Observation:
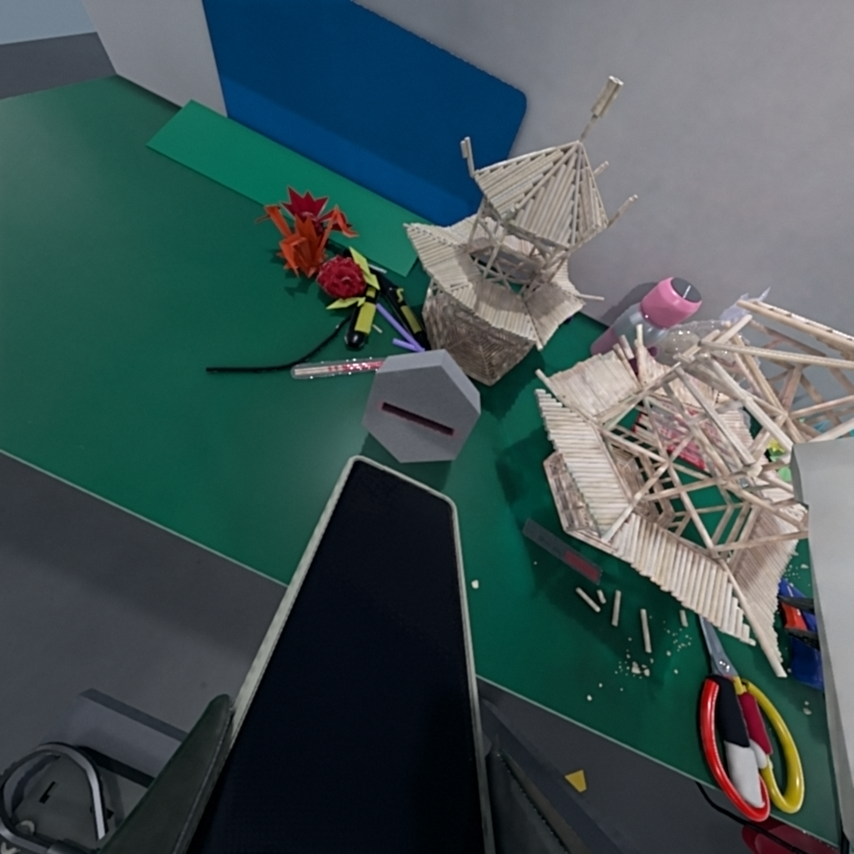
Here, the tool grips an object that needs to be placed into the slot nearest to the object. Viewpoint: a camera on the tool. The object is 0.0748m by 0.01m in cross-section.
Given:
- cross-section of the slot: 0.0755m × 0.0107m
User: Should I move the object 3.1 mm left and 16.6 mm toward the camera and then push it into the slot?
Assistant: Not yet. That move goes the wrong way. Swing the object's rear end 5 deg left and 7 deg away from the camera, pivoting on its leading end. Turn it 10 deg counterclockwise, as seen from its rear end. Shift the object 3.1 mm left and 16.6 mm away from the camera. Then push it straight in.

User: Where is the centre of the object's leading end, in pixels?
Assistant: (403, 481)

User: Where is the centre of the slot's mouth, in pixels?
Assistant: (418, 419)

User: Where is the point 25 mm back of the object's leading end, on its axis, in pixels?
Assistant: (399, 509)

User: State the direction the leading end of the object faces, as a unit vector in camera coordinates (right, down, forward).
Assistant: [0.01, -0.46, 0.89]

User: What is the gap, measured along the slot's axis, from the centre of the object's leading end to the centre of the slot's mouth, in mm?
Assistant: 102.9 mm

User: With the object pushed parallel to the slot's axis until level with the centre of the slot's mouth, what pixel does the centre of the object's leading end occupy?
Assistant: (425, 406)
